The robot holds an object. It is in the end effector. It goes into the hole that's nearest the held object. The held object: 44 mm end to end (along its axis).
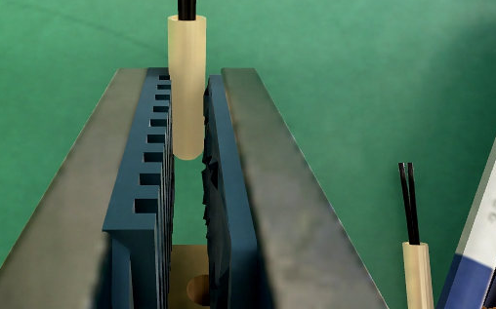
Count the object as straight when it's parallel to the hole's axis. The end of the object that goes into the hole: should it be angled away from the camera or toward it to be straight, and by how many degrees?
Toward the camera, 3°
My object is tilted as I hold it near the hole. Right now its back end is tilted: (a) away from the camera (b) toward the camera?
b
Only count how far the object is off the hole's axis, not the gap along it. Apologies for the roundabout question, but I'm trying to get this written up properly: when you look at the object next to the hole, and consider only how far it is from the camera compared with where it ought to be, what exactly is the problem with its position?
It's too far from the camera
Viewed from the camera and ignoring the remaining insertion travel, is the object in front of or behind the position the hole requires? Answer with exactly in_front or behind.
behind
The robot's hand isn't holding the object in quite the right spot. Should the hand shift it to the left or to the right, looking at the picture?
It should shift it to the right.
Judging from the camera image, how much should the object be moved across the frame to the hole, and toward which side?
4.1 mm toward the right
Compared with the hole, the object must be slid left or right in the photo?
Right
